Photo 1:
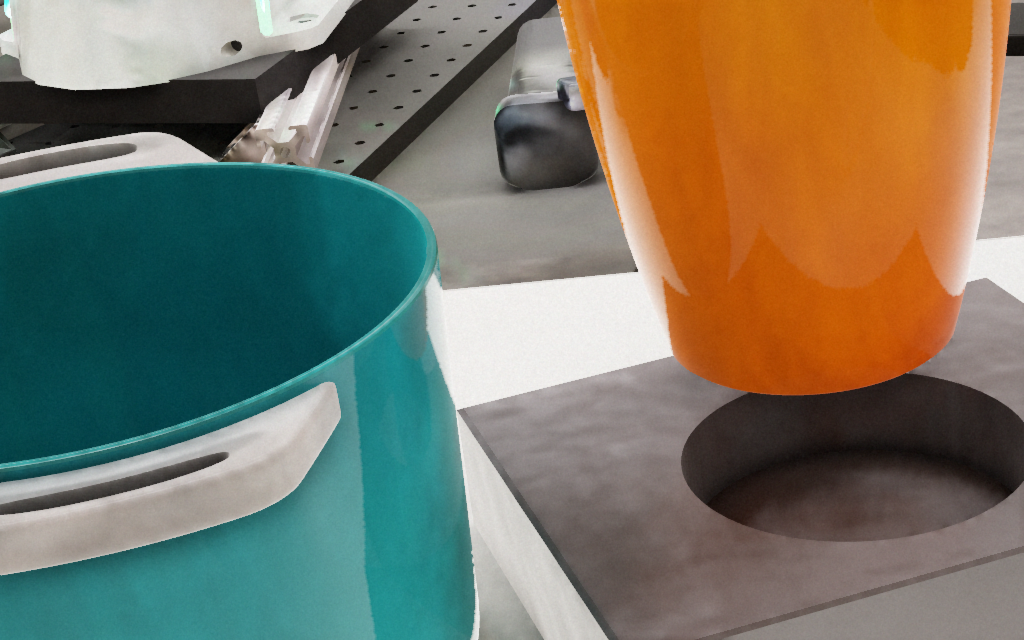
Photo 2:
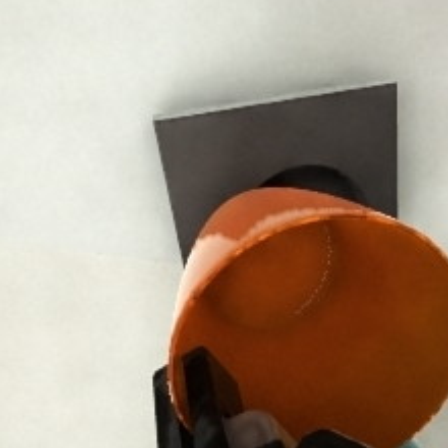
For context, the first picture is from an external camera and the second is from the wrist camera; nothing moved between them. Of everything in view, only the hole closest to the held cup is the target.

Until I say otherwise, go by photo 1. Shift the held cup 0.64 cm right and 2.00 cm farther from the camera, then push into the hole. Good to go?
Not yet. That move goes the wrong way. Move the held cup 0.64 cm right and 2.00 cm closer to the camera. Then push it straight in.
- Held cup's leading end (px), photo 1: [810, 332]
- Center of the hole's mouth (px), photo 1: [854, 449]
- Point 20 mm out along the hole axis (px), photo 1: [848, 346]
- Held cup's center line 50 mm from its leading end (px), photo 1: [789, 68]
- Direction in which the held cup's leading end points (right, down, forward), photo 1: [0.13, 0.90, 0.42]
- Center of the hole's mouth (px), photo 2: [305, 237]
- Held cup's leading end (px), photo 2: [263, 252]
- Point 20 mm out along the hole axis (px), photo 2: [320, 253]
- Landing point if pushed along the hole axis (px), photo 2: [256, 241]
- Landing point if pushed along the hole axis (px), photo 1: [815, 398]
